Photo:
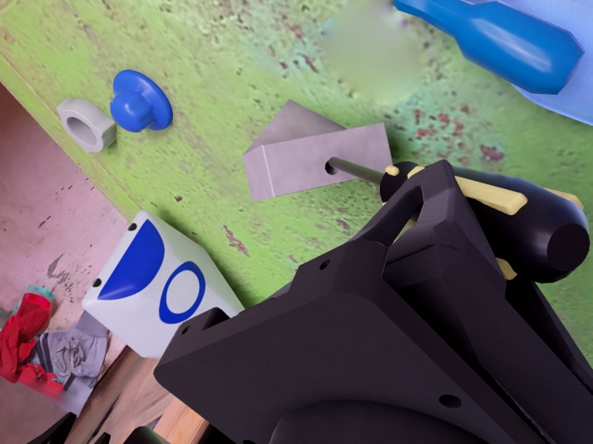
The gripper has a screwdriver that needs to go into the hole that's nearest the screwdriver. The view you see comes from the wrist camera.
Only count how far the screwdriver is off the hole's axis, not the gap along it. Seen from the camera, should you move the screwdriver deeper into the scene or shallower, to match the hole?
Deeper
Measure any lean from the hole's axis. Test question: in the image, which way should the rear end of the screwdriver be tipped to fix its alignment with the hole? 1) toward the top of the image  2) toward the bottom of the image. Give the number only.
1
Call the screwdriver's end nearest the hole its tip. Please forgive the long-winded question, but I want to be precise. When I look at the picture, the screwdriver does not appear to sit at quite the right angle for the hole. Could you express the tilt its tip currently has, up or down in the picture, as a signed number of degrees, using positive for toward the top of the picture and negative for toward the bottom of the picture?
+11°
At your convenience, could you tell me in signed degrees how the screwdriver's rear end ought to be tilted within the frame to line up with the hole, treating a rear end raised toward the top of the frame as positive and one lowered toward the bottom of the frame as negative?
+11°
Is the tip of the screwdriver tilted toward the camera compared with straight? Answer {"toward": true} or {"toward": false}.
{"toward": false}
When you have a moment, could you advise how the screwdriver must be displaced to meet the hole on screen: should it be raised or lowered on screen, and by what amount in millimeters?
Lowered, 4.5 mm
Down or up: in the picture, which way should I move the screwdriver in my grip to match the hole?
down
